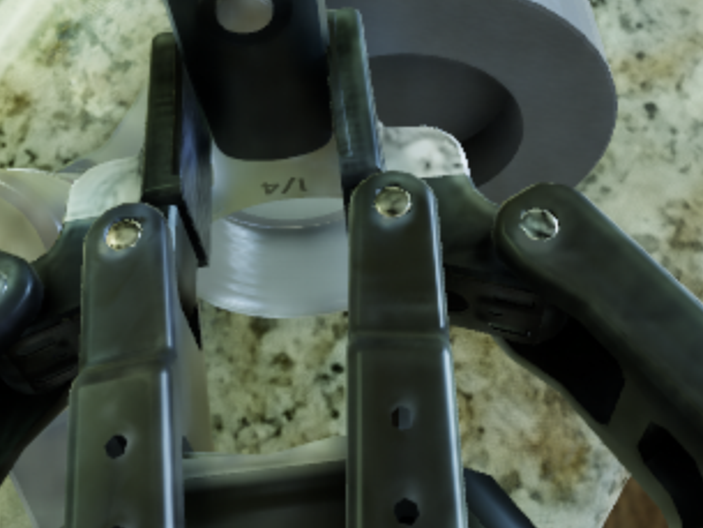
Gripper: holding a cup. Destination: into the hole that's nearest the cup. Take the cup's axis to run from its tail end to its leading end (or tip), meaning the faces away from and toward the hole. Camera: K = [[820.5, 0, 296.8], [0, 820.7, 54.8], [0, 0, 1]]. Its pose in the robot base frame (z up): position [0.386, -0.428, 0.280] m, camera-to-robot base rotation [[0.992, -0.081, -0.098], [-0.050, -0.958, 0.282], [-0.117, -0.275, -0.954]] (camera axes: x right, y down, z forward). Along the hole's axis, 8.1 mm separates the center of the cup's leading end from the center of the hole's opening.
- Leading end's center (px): (295, 173)
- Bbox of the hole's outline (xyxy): [279, 53, 523, 206]
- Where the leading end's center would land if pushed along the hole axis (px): (297, 148)
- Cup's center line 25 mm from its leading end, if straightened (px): (291, 259)
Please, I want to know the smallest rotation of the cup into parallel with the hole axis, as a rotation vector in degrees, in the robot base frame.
[-3, -3, -5]
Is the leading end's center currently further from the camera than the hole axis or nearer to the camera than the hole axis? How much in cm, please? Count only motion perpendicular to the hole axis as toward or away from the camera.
Further, 0.44 cm
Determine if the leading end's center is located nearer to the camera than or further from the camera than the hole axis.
Further
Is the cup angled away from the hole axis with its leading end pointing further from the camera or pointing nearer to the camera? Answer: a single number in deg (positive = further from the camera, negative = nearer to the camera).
-2
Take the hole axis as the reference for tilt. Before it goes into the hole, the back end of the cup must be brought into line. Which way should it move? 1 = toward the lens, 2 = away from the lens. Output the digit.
1
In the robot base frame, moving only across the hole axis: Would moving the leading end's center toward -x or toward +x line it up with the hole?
+x
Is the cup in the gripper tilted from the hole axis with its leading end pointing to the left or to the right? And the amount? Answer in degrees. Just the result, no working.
Left, 6°
